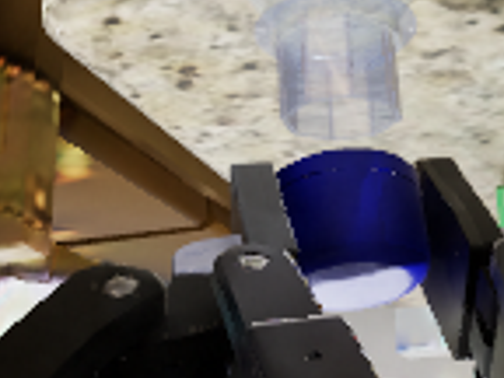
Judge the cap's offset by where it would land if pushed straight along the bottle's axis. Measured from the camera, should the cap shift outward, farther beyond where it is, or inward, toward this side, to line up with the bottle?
Inward
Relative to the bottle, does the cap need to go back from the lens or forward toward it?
Forward toward the lens, 3 mm.
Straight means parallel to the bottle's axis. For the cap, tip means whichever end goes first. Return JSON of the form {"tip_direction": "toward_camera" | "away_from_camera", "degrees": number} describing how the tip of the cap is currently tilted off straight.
{"tip_direction": "away_from_camera", "degrees": 11}
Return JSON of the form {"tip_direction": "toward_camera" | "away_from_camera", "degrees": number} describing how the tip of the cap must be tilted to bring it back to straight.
{"tip_direction": "toward_camera", "degrees": 11}
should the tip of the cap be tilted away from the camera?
no
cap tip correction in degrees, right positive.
3
